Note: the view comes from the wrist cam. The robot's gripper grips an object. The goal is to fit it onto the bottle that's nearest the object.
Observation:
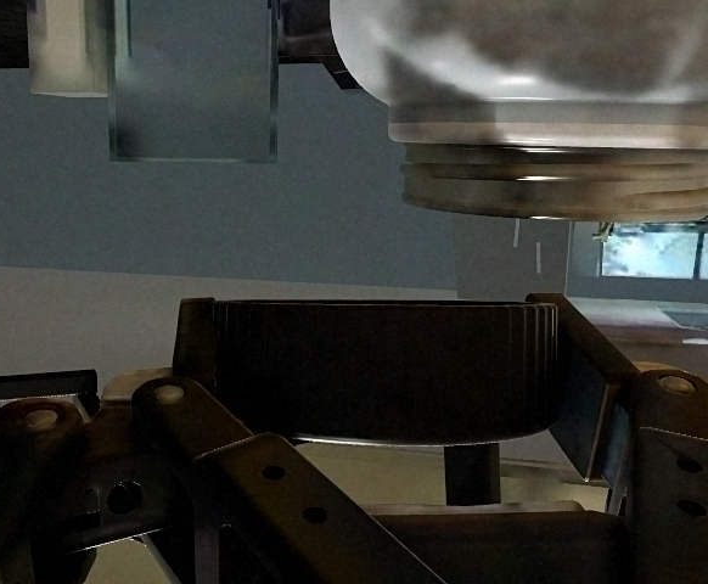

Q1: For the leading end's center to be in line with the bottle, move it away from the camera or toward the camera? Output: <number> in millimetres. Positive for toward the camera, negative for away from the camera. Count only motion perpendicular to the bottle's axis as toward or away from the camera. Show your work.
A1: Leading end at (377, 301), bottle at (544, 207)
Gap along the axis ≈ 19.2 mm
Pushed straight on, it lands at (382, 206)
Its miss has a component of 6.1 px toward the camera
Scale that way ≈ 0.4 px/mm
Offset = 6.1 / 0.4 = 15.2 mm
=> -15.2
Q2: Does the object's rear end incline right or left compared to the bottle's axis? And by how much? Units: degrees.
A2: Right, 4°
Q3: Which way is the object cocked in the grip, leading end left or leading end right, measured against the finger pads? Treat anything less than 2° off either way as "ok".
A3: ok
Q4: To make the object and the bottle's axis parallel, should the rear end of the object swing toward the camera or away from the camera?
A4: Away
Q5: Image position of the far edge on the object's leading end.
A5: (393, 299)
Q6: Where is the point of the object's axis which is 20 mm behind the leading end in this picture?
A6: (376, 400)
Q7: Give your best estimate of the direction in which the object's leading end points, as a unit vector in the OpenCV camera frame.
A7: [0.01, -1.00, -0.01]
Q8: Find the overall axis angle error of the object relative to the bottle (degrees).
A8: 11°
